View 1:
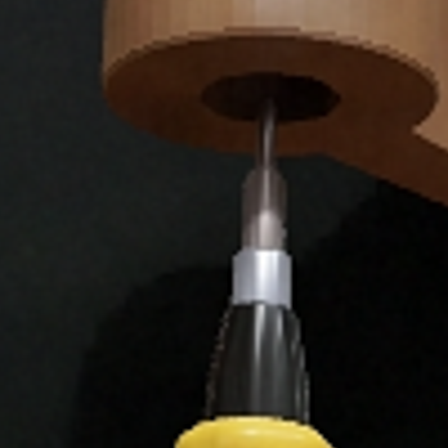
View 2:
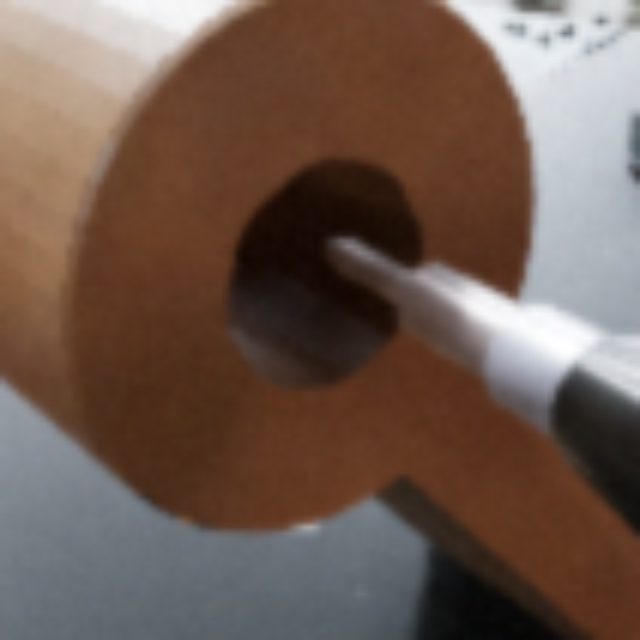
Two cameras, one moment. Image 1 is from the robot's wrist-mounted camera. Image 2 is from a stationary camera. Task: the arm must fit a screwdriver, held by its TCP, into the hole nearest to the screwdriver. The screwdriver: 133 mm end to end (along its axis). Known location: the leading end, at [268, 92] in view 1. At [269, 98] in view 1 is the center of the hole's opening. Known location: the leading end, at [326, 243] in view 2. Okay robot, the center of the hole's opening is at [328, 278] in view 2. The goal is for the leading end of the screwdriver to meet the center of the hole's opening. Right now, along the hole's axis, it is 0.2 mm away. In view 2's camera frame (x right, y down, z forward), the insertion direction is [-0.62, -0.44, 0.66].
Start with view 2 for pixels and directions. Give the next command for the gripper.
It's lined up and straight, so slide it straight in.
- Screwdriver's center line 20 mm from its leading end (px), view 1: [261, 291]
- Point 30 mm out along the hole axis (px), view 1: [261, 397]
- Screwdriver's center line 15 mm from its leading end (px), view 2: [500, 342]
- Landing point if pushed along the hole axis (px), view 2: [324, 243]
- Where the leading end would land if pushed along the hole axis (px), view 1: [268, 90]
